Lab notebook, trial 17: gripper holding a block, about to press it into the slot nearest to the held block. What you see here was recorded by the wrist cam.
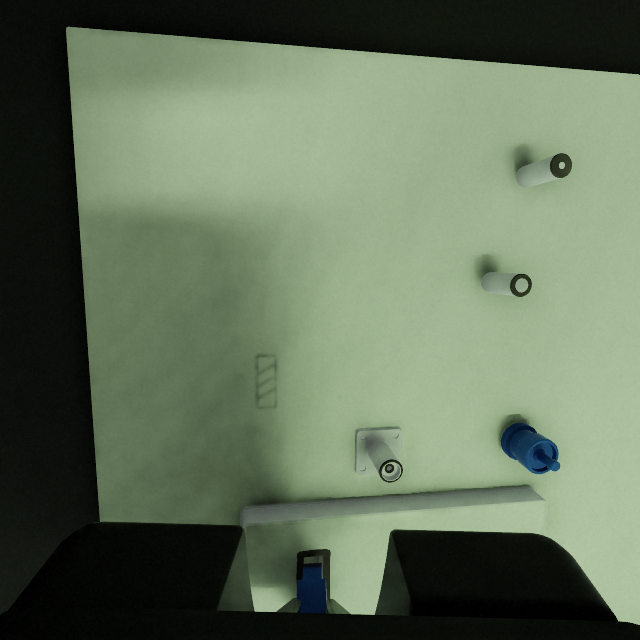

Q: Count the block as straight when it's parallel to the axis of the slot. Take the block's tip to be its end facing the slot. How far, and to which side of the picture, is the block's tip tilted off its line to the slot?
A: 9° to the right
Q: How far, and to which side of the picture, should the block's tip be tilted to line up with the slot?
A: 9° to the left
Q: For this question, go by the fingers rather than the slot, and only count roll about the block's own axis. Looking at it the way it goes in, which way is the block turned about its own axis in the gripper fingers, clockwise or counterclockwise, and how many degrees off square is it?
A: 5° counterclockwise
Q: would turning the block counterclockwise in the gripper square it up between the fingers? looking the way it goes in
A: no
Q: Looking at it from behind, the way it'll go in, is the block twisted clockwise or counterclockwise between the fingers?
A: counterclockwise
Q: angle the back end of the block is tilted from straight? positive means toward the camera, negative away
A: +3°
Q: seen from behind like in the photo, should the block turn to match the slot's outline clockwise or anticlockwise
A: clockwise
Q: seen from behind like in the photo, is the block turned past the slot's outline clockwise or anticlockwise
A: anticlockwise
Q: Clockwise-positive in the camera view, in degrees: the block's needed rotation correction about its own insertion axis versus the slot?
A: 4°
